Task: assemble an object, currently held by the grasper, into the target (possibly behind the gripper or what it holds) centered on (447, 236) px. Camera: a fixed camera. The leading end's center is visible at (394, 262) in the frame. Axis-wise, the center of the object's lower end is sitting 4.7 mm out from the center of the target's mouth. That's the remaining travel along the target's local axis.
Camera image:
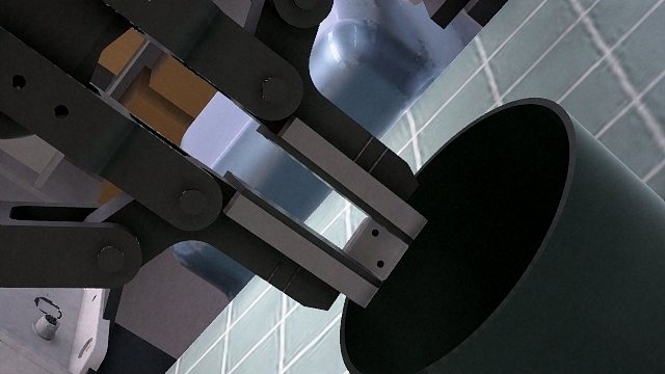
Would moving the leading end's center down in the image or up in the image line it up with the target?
Up
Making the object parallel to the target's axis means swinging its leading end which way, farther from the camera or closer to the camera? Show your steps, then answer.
Leading end at (394, 262)
10 mm back along its center line: (359, 237)
If it were straight, that would be at (361, 239)
The difference has a component of 4.9 px farther from the camera
At about 1.66 px/mm, that's 4.9 / 1.66 = 3.0 mm
Its back end leans asin(3.0 / 10) = 17° that way, so its leading end points closer to the camera
Final answer: Farther
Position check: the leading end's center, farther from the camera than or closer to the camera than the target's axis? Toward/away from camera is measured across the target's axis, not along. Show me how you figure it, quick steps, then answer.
Leading end at (394, 262), target at (447, 236)
Gap along the axis ≈ 4.7 mm
Pushed straight in, it lands at (410, 273)
Its miss has a component of 9.2 px farther from the camera
Scale that way ≈ 1.91 px/mm
Offset = 9.2 / 1.91 = 4.8 mm
Final answer: Farther
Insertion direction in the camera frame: [0.77, 0.55, 0.33]
